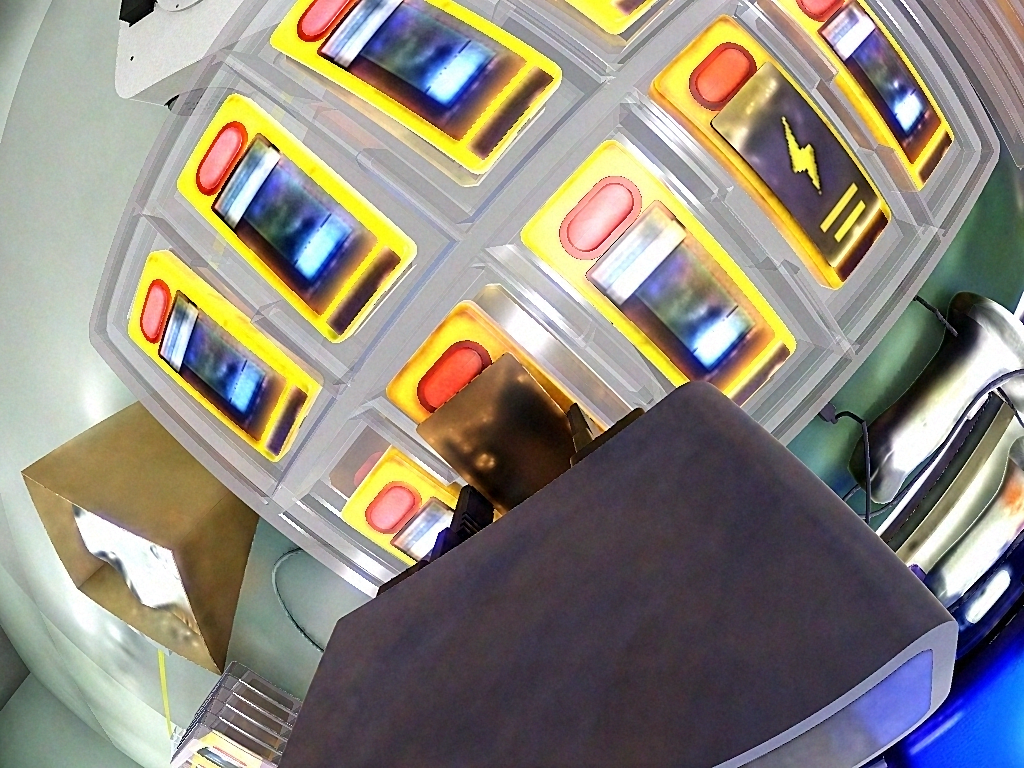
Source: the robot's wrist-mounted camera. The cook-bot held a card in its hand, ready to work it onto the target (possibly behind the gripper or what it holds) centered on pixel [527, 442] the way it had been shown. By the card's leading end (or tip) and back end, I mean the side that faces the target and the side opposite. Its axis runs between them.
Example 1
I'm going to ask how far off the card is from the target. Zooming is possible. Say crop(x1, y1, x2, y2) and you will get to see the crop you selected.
crop(320, 180, 820, 680)
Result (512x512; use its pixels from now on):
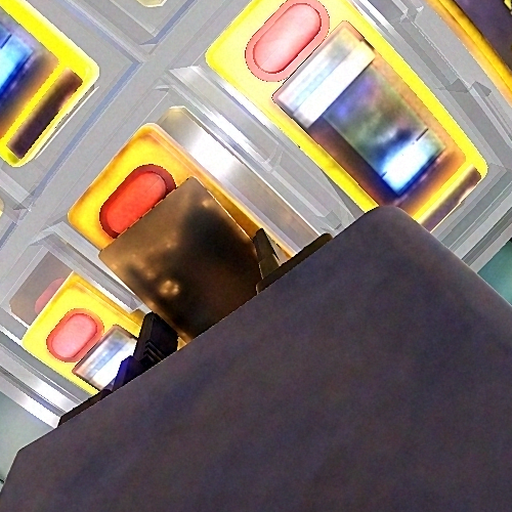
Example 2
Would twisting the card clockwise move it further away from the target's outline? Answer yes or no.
Yes
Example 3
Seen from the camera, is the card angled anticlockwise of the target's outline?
No
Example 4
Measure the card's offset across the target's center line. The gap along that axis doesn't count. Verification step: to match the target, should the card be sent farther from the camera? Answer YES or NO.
NO
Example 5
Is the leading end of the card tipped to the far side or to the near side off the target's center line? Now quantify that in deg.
0 deg
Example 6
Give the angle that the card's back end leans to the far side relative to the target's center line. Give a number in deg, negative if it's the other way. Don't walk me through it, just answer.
0
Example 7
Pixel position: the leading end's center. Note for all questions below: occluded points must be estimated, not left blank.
(211, 287)
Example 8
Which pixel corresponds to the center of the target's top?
(212, 269)
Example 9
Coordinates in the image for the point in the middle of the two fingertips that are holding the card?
(212, 287)
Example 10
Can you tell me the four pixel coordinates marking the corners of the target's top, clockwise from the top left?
(145, 122), (350, 311), (263, 380), (62, 219)
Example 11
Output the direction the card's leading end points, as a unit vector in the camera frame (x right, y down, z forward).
[0.03, -0.34, 0.94]
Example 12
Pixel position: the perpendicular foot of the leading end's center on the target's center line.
(211, 278)
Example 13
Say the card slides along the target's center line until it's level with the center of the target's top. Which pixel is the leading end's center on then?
(211, 278)
